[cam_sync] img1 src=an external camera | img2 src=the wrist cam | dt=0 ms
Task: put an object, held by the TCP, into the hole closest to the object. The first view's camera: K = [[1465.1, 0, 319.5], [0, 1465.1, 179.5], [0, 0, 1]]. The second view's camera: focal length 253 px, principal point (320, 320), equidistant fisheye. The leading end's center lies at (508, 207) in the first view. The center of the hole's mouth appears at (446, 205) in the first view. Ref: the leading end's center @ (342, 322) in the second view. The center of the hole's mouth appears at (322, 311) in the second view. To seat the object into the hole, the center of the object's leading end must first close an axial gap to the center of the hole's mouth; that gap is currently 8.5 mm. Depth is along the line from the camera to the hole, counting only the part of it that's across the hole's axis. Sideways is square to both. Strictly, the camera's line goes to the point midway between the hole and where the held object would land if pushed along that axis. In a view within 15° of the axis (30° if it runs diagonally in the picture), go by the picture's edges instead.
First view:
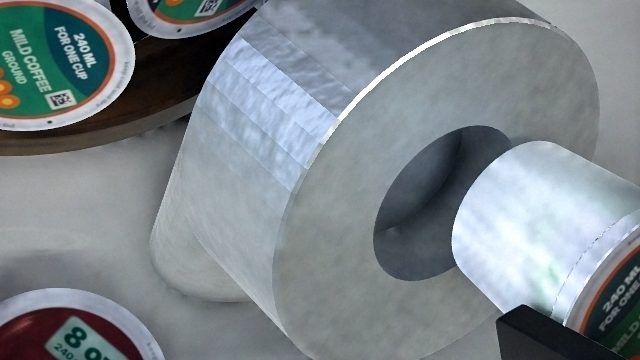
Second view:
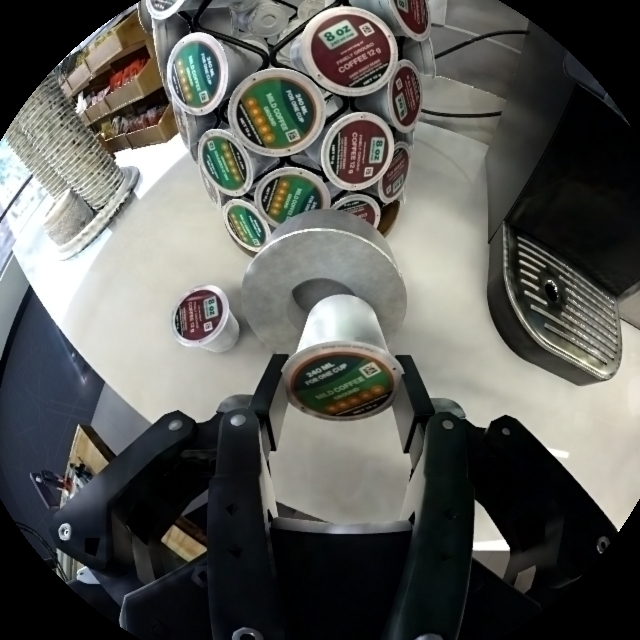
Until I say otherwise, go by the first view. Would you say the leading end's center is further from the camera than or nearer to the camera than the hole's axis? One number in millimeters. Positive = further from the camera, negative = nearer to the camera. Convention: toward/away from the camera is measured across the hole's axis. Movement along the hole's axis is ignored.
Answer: 7
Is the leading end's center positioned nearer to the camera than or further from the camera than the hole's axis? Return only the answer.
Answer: further
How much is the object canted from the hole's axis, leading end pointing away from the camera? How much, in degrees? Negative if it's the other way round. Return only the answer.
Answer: 1.5
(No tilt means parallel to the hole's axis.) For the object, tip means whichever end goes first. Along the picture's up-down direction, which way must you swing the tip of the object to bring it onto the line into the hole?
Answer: Upward
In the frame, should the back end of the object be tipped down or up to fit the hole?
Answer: down
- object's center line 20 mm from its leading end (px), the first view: (568, 251)
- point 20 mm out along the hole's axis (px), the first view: (503, 252)
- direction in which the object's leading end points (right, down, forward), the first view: [-0.57, -0.47, 0.68]
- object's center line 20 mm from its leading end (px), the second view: (342, 347)
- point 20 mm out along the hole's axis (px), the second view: (319, 335)
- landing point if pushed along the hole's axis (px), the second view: (342, 312)
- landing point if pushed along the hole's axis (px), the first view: (484, 188)
